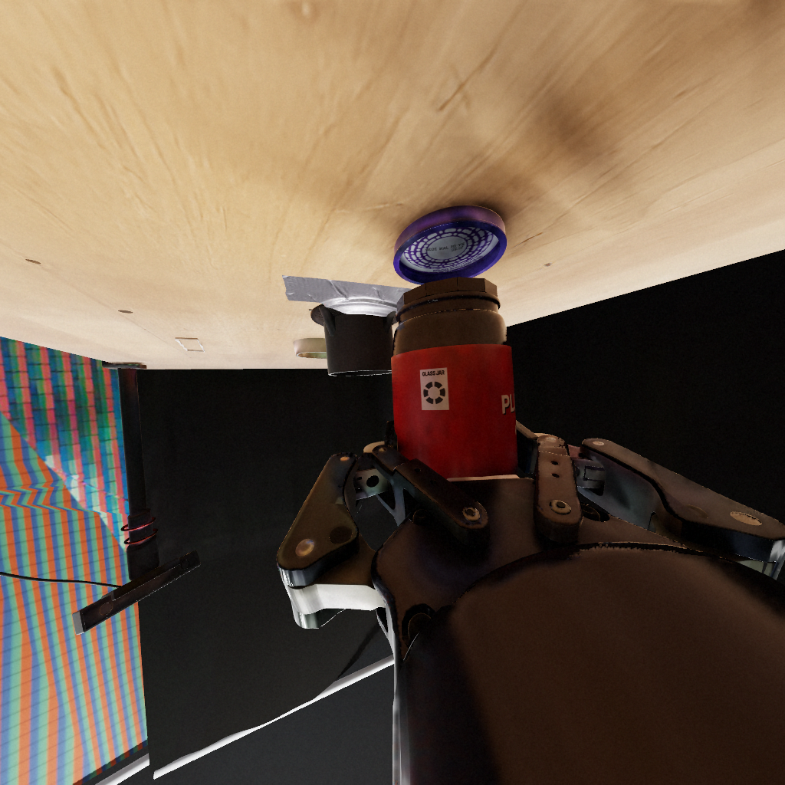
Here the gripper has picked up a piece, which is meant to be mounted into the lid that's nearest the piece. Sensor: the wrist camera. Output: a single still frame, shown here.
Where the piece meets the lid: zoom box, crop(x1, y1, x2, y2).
crop(200, 180, 630, 610)
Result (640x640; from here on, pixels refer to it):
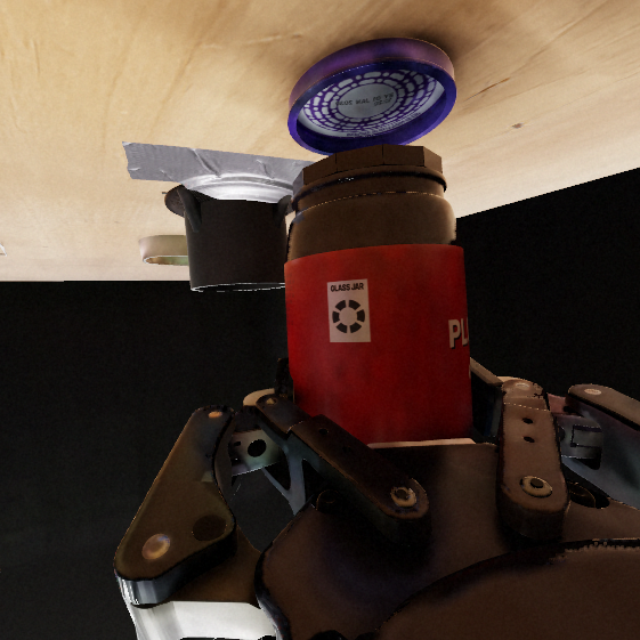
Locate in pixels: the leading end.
(363,176)
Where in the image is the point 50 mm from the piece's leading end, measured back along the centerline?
(370,295)
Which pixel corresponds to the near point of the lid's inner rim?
(365,72)
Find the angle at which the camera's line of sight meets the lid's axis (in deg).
63 deg
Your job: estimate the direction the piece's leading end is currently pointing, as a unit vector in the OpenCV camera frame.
[-0.06, -1.00, -0.02]
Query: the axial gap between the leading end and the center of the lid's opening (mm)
22.9 mm
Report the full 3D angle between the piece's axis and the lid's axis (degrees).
0 deg
